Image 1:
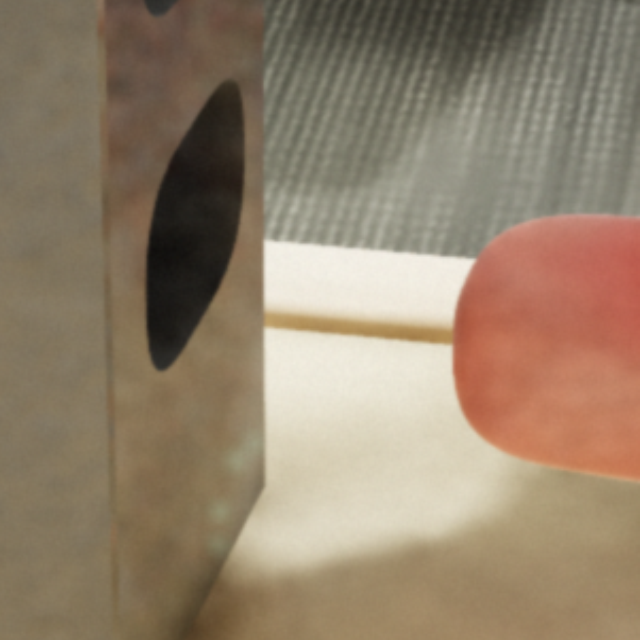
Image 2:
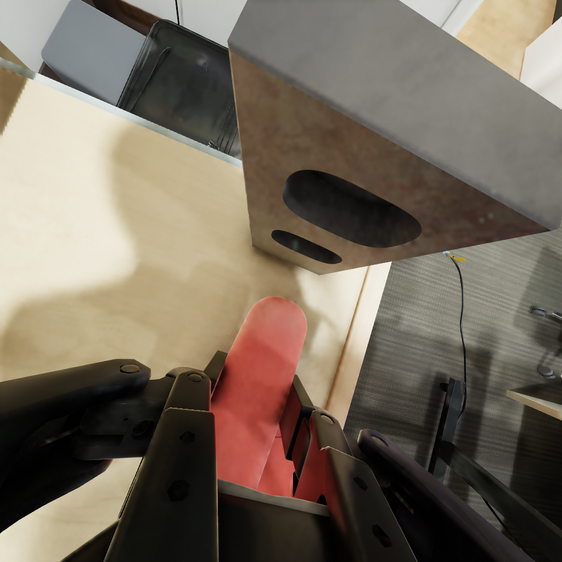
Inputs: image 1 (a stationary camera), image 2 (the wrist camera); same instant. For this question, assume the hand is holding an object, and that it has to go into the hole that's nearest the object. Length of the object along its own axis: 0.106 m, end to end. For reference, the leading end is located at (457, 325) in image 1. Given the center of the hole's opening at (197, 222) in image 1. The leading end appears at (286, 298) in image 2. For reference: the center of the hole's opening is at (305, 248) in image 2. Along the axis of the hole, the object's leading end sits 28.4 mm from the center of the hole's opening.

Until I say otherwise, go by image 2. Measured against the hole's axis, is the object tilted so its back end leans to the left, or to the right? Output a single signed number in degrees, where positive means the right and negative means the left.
0
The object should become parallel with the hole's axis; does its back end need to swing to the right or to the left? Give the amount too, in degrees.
0 degrees
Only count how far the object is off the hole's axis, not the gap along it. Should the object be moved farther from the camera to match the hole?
No
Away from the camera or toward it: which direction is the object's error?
Away from the camera.
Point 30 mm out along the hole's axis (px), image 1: (468, 254)
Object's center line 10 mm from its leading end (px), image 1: (549, 335)
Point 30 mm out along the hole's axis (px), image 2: (284, 301)
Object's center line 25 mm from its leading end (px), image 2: (270, 340)
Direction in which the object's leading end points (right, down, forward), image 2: [0.37, -0.93, 0.09]
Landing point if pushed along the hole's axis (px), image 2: (304, 254)
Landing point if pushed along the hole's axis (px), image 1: (204, 293)
